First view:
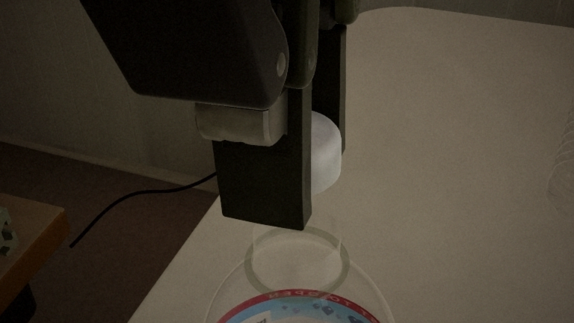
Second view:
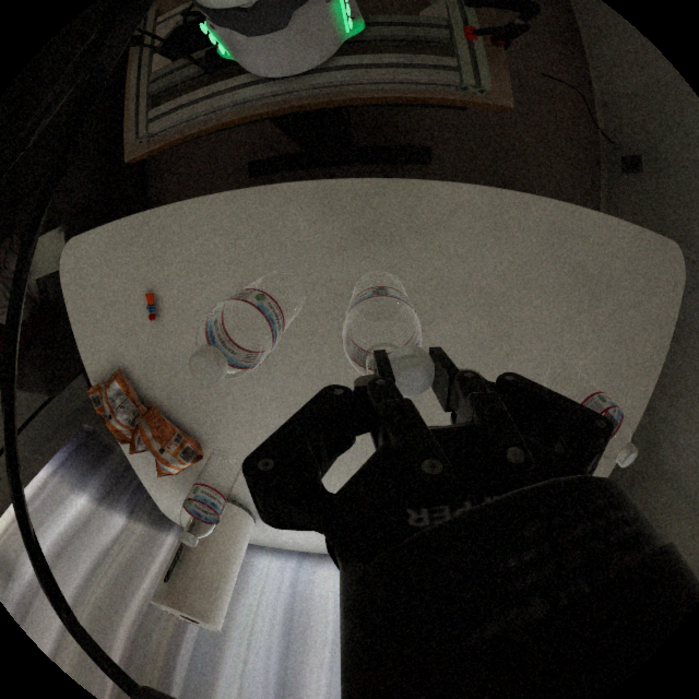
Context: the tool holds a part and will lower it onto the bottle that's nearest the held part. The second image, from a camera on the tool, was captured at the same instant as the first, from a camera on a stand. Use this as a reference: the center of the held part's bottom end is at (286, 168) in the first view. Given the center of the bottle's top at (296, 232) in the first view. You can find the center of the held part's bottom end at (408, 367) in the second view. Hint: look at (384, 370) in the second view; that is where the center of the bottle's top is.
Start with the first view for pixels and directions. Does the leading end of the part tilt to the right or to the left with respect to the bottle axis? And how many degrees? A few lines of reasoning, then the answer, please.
Leading end at (286, 168)
10 mm back along its center line: (286, 135)
If it were straight, that would be at (286, 137)
The difference has a component of 0.8 px to the right
At about 3.94 px/mm, that's 0.8 / 3.94 = 0.2 mm
Its back end leans asin(0.2 / 10) = 1° that way, so its leading end points to the left
=> Left, 1 deg
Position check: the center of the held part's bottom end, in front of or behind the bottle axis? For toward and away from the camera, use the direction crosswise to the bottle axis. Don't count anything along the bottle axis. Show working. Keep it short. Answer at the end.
The first view: leading end at (286, 168), bottle at (296, 232)
The second view: leading end at (408, 367), bottle at (384, 370)
Let g be the gap along the axis, d the offset away from the first view's camera, and s the offset to the right in the first view
s ≈ -2.6 mm
In the first view it looks 16.8 mm out along the axis: 0.73 g + 0.68 d + 0.01 s = 16.8
In the second view it looks 13.5 mm across the axis (right is positive): 0.97 d + 0.24 s = 13.5
Solving: g = 9.5 mm, d = 14.6 mm
=> Behind
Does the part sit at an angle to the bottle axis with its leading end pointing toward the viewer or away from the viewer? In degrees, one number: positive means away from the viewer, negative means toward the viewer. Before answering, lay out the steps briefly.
If it were straight, the part would be seen about 53° from end-on
It's seen about 57° from end-on
Its back end leans 57 - 53 = 4° away from the viewer, so its leading end points toward the viewer
=> -4
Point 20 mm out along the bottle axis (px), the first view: (296, 170)
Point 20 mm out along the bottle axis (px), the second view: (386, 388)
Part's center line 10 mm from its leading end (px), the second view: (411, 375)
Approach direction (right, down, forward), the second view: [0.06, -0.42, 0.90]
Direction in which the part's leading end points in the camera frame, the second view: [-0.02, -0.41, 0.91]
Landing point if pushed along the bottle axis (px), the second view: (406, 359)
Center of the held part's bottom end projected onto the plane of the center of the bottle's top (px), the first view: (286, 195)
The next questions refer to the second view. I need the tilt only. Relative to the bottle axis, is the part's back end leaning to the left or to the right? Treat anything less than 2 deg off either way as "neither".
Right
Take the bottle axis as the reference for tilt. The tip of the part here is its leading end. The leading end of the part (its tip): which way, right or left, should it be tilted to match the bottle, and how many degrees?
Right, 5°
